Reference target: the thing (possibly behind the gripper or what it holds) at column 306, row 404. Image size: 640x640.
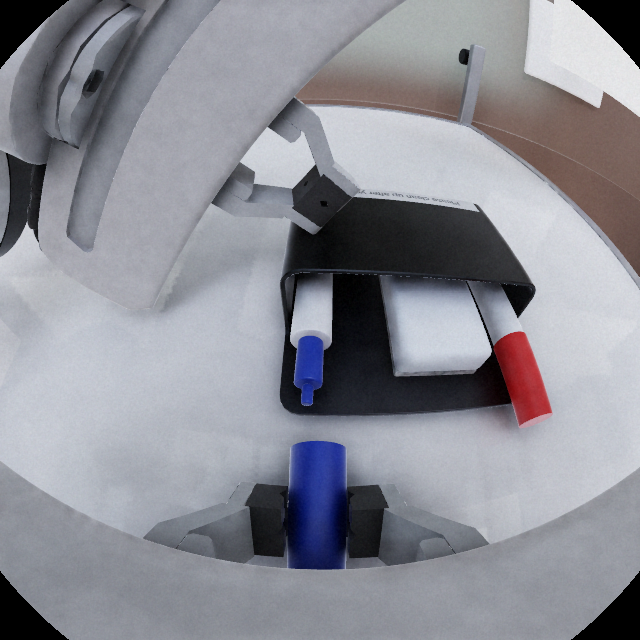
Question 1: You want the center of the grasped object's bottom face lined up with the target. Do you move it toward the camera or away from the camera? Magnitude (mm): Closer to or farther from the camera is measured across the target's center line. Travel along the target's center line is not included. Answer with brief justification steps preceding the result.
Leading end at [318, 450], target at [306, 404]
Gap along the axis ≈ 17.6 mm
Pushed straight on, it lands at [319, 402]
Its miss has a component of 2.1 px toward the camera
Scale that way ≈ 0.96 px/mm
Offset = 2.1 / 0.96 = 2.2 mm
Final answer: Away, 2.2 mm

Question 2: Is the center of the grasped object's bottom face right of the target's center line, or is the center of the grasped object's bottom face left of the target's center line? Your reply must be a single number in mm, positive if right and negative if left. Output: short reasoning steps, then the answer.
Leading end at [318, 450], target at [306, 404]
Gap along the axis ≈ 17.6 mm
Pushed straight on, it lands at [319, 402]
Its miss has a component of 12.8 px right
Scale that way ≈ 2.75 px/mm
Offset = 12.8 / 2.75 = 4.7 mm
Final answer: 4.7

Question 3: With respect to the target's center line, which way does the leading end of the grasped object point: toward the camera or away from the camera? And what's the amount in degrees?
Away, 7°

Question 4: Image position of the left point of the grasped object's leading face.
[290, 449]

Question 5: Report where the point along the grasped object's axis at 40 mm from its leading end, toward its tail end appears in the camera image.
[316, 568]

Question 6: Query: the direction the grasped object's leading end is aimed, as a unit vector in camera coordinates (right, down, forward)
[0.01, -0.70, 0.71]

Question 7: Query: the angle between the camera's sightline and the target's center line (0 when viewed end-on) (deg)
69°

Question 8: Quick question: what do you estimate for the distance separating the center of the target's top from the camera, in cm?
10.5 cm

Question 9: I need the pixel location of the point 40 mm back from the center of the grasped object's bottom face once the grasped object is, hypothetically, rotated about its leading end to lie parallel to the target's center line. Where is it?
[315, 565]
